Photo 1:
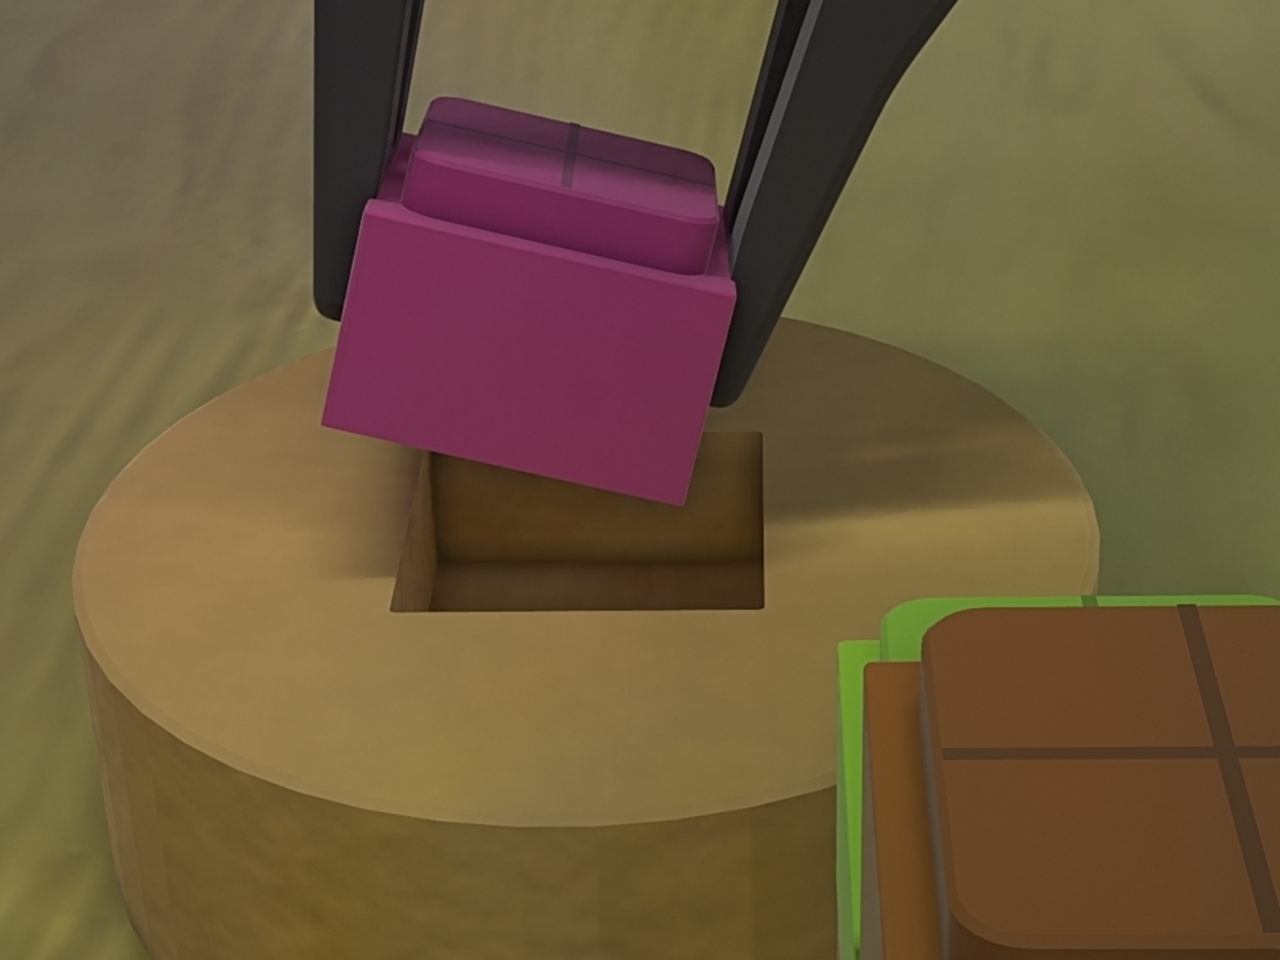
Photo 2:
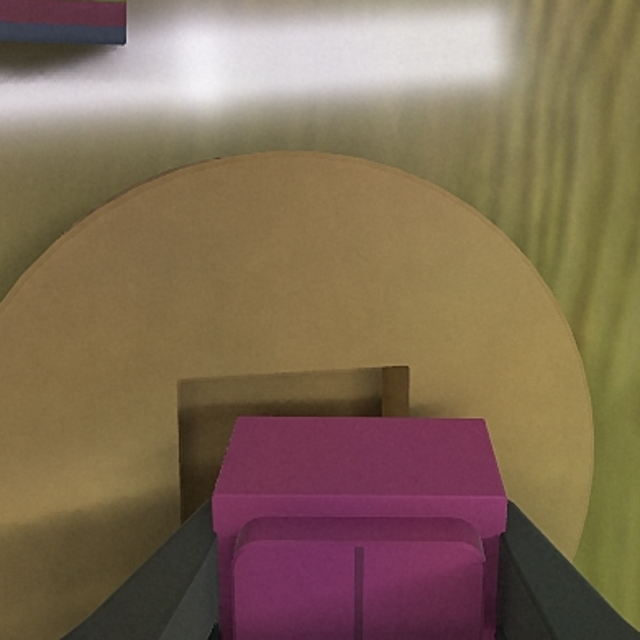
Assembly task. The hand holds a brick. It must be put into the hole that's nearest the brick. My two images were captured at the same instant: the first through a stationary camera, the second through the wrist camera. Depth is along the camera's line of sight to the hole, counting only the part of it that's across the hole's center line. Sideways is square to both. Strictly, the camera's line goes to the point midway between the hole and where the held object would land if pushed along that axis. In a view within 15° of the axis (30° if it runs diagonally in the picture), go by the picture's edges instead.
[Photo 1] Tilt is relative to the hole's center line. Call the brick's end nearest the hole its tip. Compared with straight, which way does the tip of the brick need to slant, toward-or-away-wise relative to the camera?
Away from the camera
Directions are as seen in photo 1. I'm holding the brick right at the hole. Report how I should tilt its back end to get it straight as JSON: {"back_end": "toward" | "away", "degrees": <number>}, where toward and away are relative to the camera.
{"back_end": "toward", "degrees": 8.9}
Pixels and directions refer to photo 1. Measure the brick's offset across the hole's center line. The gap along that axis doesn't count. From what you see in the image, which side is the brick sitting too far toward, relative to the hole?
The left
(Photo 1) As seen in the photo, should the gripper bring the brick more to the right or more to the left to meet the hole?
It should bring it more to the right.
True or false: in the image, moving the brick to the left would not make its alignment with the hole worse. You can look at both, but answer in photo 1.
False
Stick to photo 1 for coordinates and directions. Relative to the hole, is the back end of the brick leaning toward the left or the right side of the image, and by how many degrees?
Toward the right side, 15.4 degrees
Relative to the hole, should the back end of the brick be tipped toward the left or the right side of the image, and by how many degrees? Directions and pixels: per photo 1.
Toward the left side, 15.4 degrees
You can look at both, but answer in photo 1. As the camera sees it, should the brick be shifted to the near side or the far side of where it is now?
the near side
